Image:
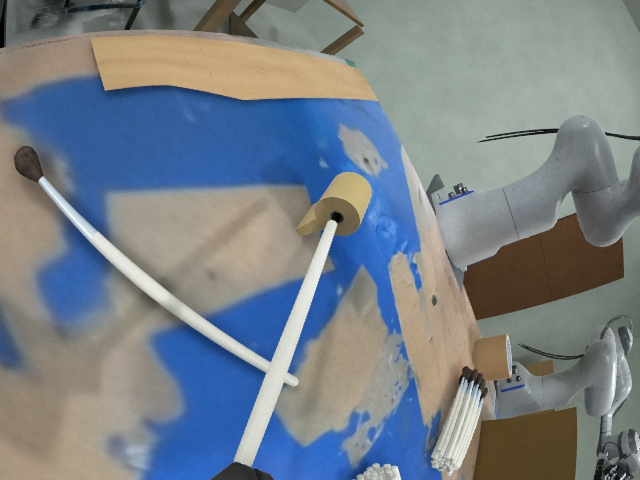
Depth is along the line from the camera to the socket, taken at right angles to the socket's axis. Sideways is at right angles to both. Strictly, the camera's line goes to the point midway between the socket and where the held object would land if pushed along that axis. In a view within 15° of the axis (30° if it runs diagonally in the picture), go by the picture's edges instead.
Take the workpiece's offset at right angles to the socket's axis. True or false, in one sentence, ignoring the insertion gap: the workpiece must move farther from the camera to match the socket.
True, it must move farther from the camera.

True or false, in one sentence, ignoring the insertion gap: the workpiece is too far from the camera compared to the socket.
False, it is not too far from the camera.

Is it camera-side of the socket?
Yes.

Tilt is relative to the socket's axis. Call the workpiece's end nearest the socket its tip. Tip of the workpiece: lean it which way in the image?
Right

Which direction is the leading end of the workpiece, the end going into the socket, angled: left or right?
left

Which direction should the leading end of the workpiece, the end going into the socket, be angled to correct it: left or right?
right

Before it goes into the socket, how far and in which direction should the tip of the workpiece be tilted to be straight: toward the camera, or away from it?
7° toward the camera
